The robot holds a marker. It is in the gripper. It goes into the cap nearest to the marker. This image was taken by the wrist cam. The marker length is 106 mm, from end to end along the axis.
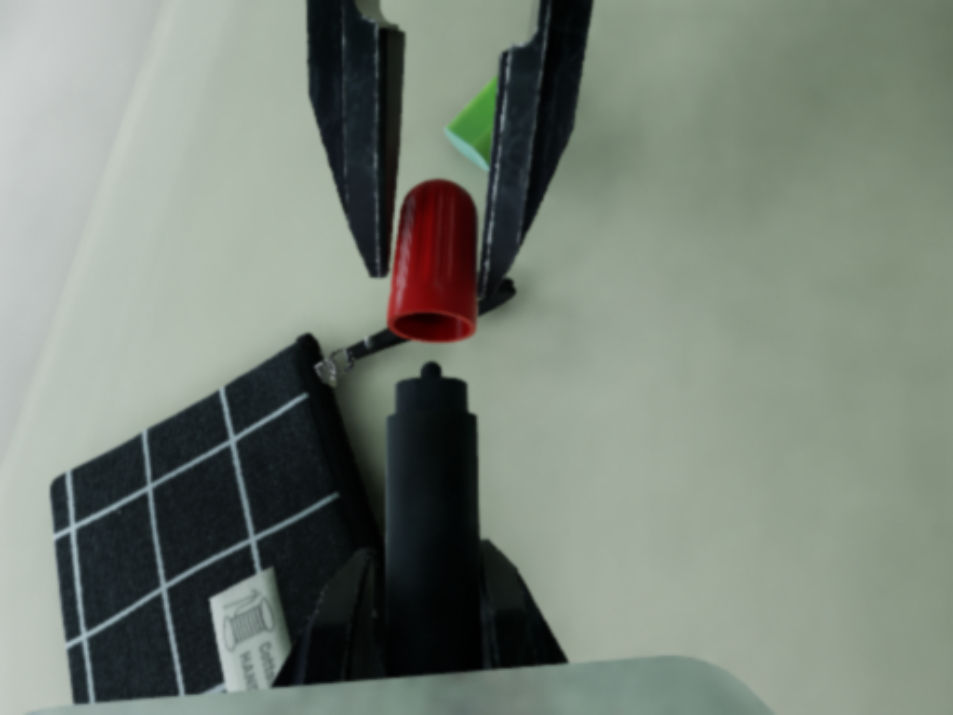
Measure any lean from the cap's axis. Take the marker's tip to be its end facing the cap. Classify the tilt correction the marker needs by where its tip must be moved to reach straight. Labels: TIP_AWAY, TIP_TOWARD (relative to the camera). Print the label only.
TIP_AWAY

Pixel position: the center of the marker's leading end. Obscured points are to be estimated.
(430, 361)

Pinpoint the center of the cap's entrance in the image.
(431, 327)

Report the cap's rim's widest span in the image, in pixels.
77

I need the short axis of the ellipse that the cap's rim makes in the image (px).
28

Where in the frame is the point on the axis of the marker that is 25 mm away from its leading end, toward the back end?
(432, 480)

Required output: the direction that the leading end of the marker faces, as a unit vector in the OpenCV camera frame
[-0.03, -0.96, 0.27]

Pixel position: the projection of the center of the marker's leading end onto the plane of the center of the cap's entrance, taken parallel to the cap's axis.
(433, 327)

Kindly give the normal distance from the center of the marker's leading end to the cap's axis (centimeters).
0.03
